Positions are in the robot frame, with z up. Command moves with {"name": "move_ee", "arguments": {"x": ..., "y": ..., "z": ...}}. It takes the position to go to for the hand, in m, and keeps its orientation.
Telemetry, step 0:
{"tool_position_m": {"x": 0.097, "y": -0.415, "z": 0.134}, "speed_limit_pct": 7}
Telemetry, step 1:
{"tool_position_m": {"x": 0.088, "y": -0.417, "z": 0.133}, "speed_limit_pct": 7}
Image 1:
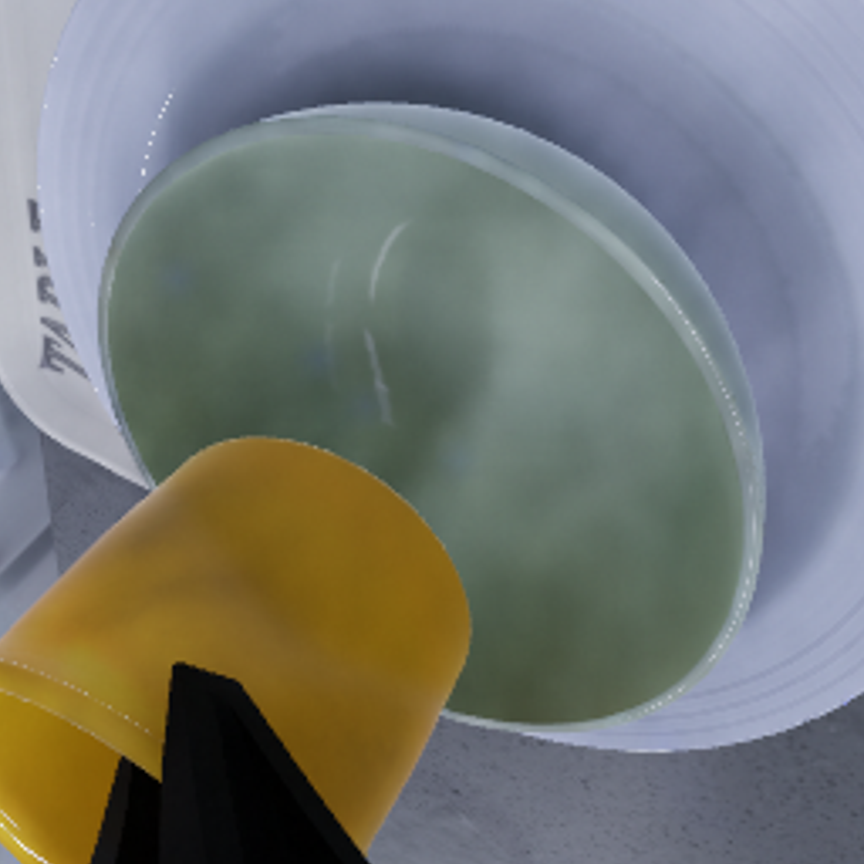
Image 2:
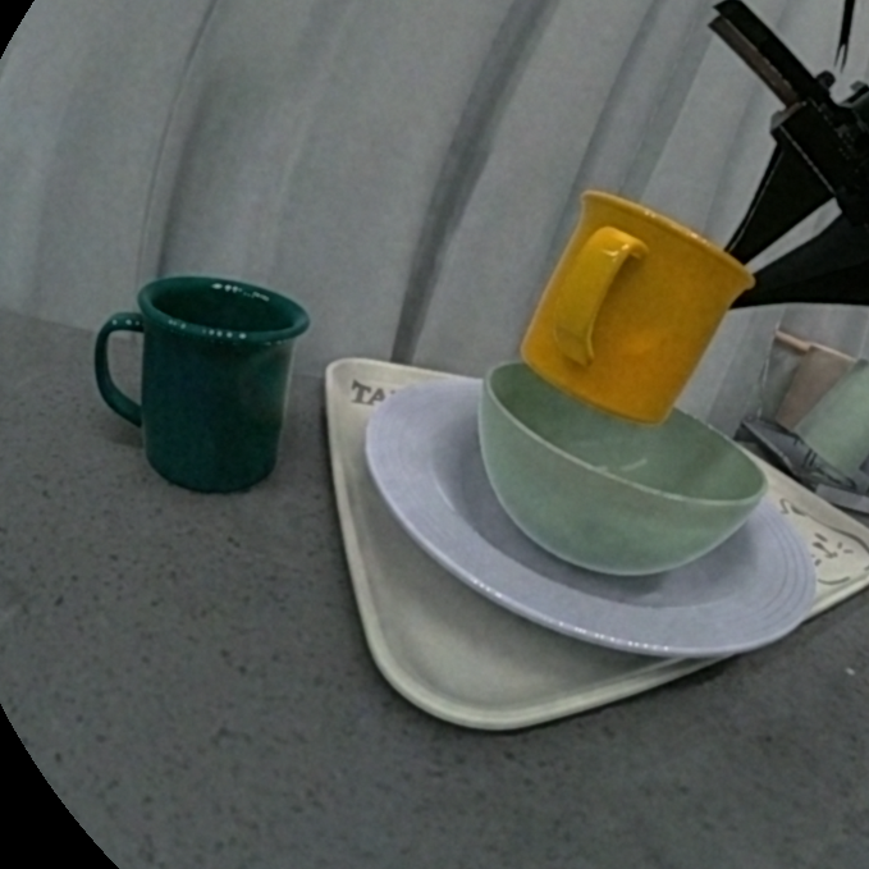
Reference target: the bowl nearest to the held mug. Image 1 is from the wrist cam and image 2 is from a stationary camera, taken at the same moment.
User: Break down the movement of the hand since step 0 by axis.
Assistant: {"x": -0.009, "y": -0.002, "z": -0.001}
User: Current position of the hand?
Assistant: {"x": 0.088, "y": -0.417, "z": 0.133}
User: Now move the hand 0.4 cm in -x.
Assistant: {"name": "move_ee", "arguments": {"x": 0.084, "y": -0.417, "z": 0.133}}
